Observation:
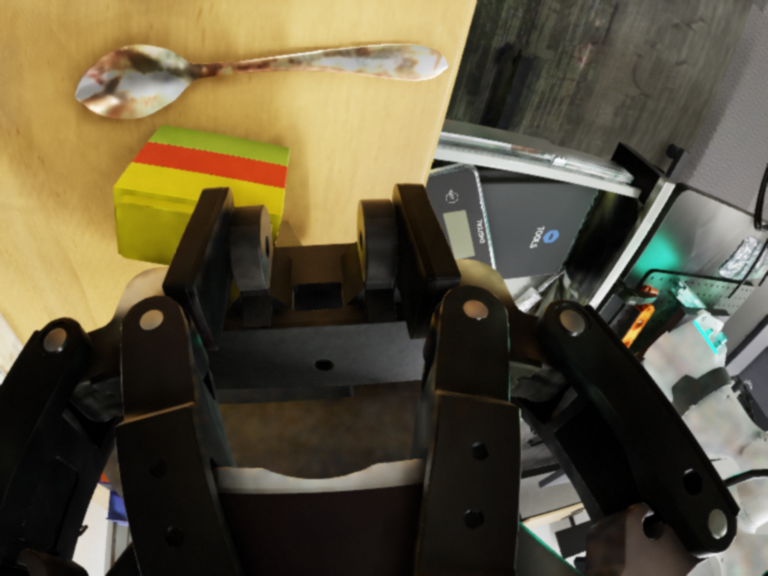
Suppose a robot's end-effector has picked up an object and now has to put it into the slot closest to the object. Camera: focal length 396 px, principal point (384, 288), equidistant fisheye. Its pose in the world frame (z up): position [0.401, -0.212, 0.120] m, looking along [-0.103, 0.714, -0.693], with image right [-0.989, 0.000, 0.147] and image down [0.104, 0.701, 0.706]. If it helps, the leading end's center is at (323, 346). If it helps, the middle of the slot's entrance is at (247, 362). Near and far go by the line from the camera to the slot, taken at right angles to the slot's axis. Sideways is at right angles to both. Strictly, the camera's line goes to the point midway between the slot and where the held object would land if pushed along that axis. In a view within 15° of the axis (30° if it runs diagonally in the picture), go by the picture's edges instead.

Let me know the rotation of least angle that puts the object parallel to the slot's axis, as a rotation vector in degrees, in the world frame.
[-1, 0, 1]

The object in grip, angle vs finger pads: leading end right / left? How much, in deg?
Right, 2 deg

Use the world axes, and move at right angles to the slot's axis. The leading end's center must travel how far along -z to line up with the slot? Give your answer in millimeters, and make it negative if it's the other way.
2.9

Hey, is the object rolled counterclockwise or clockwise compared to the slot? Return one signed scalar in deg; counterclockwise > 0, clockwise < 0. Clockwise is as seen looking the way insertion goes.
0

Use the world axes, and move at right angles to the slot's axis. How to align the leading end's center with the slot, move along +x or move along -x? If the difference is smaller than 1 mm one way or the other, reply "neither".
+x

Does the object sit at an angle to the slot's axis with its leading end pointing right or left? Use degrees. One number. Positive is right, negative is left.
-1

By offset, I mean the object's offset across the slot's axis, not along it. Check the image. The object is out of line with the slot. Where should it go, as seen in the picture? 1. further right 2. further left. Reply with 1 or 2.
2

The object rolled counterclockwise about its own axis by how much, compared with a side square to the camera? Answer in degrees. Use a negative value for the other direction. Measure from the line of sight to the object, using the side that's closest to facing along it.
-2

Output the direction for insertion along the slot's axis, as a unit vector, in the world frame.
[0.05, 1.00, 0.00]

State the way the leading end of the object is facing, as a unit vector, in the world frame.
[0.06, 1.00, 0.01]
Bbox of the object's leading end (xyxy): [210, 302, 441, 394]
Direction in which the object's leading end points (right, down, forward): [-0.06, 0.71, 0.70]
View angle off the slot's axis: 37 deg
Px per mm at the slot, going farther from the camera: 2.1
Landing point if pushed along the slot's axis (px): (325, 363)
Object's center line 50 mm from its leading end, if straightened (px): (310, 228)
